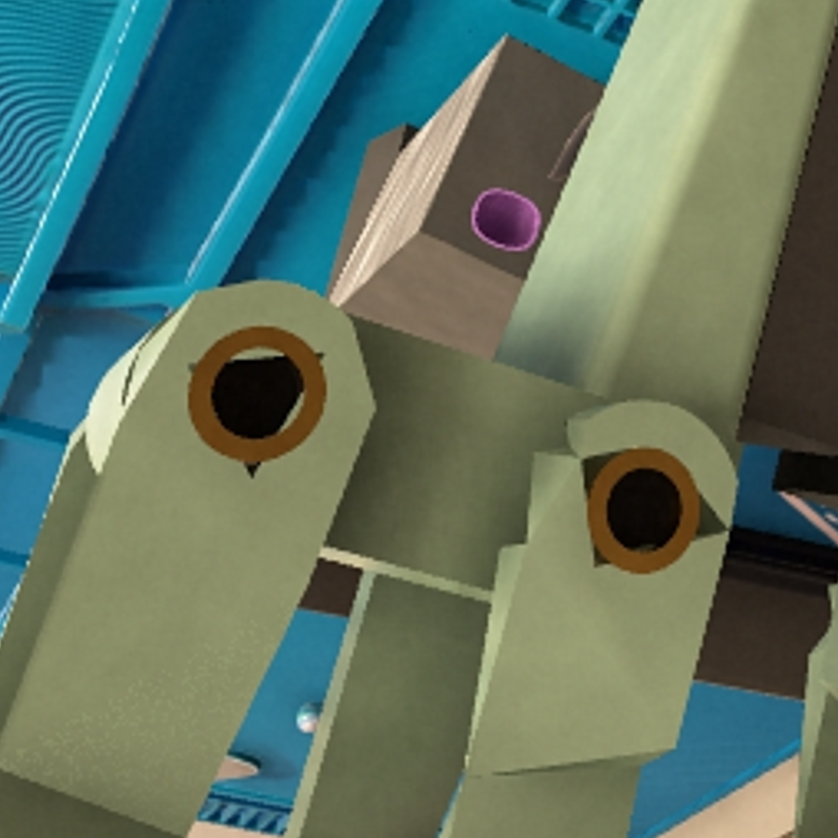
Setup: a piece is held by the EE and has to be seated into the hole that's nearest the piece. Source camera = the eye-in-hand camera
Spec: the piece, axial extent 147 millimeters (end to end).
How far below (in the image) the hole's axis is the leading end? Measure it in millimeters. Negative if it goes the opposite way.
5.3
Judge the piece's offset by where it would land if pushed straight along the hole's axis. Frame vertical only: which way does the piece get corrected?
Toward the top
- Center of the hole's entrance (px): [506, 219]
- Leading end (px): [551, 179]
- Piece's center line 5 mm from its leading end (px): [566, 167]
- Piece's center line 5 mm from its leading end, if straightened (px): [567, 166]
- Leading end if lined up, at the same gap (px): [593, 145]
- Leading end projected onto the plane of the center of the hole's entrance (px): [467, 251]
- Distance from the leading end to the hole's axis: 7.3 mm
